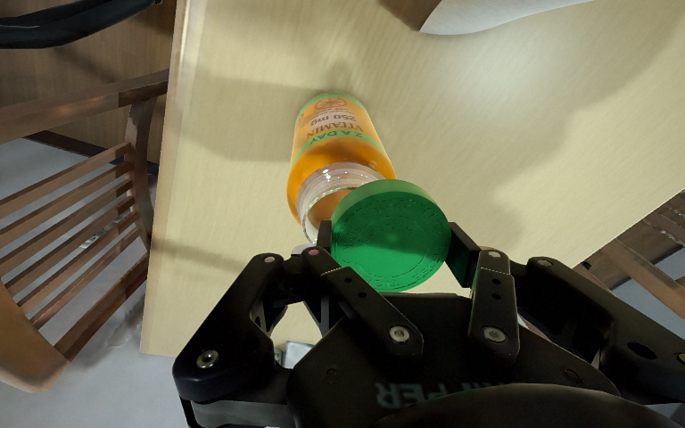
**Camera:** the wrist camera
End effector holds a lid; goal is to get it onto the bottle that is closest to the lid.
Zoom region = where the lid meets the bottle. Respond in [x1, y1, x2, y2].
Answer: [210, 20, 510, 320]
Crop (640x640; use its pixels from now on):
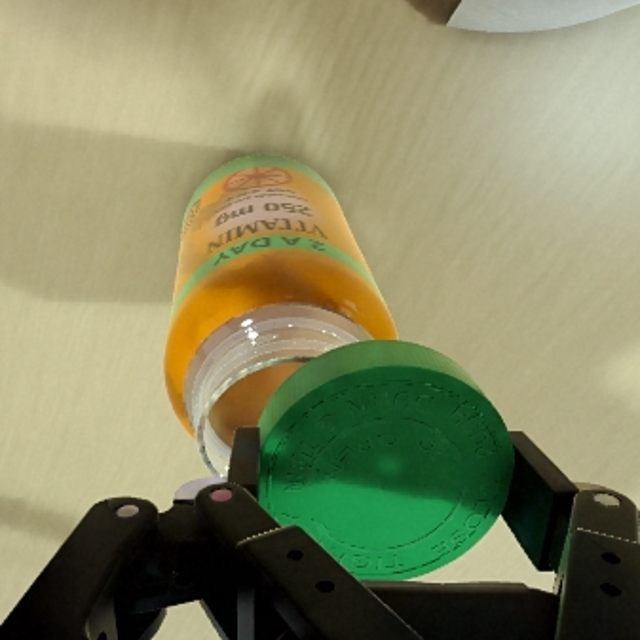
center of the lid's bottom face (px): [372, 452]
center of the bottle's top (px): [293, 438]
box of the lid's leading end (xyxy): [254, 340, 491, 544]
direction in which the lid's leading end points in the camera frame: [-0.03, -0.46, 0.89]
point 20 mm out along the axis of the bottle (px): [300, 481]
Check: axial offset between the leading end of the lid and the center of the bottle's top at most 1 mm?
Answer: no
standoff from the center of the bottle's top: 16.8 mm
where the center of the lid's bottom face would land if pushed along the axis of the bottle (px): [361, 417]
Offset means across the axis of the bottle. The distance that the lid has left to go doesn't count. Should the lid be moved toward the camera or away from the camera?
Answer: away from the camera
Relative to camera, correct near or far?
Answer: Far
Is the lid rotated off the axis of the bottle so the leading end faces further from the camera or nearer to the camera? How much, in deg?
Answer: further, 11°
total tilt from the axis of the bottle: 11°
